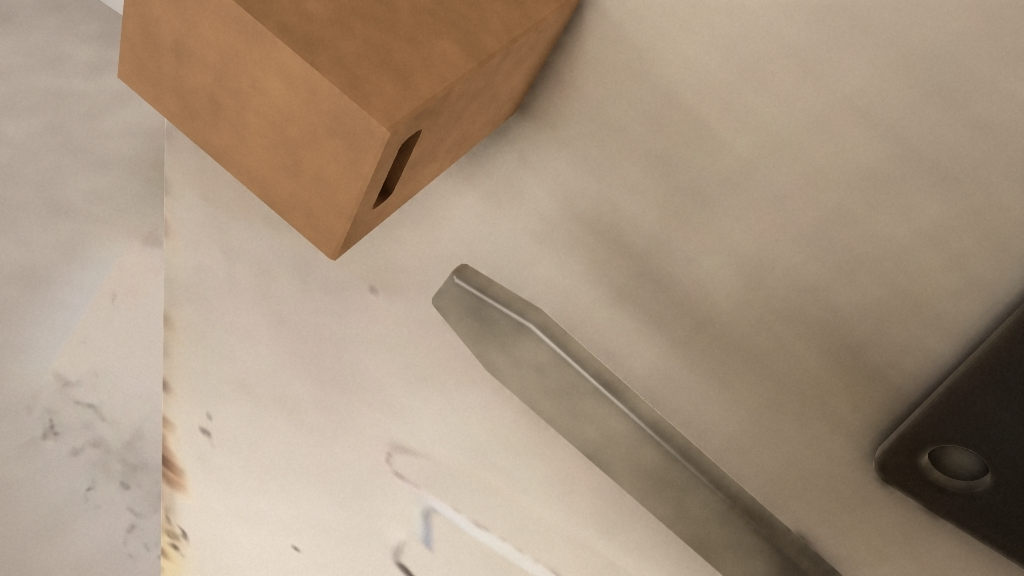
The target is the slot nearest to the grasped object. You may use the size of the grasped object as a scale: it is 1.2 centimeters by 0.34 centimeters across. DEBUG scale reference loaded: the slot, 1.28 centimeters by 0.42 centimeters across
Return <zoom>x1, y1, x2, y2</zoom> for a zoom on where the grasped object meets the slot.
<zoom>230, 36, 770, 576</zoom>
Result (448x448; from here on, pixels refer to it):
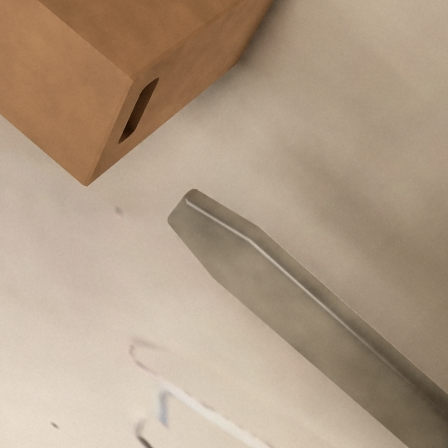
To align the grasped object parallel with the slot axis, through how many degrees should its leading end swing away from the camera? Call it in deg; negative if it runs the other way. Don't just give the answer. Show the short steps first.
If it were straight, the grasped object would be seen about 83° from end-on
It's seen about 87° from end-on
Its rear end leans 87 - 83 = 4° farther from the camera, so its leading end points closer to the camera
Answer: 4
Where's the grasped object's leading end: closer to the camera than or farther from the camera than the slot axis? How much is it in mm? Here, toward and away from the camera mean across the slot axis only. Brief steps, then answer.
Leading end at (178, 203), slot at (138, 111)
Gap along the axis ≈ 12.2 mm
Pushed straight in, it lands at (113, 147)
Its miss has a component of 4.6 px farther from the camera
Scale that way ≈ 1.71 px/mm
Offset = 4.6 / 1.71 = 2.7 mm
Answer: Farther, 2.7 mm
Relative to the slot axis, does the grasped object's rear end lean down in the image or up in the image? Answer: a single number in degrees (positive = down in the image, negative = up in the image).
1
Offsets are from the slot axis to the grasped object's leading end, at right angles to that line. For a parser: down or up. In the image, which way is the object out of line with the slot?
down
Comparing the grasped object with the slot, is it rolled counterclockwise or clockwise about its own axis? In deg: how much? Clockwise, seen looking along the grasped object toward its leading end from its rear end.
Clockwise, 4 deg
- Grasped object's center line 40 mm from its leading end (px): (391, 389)
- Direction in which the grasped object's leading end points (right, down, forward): [-0.75, -0.66, 0.00]
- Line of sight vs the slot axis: 76 deg
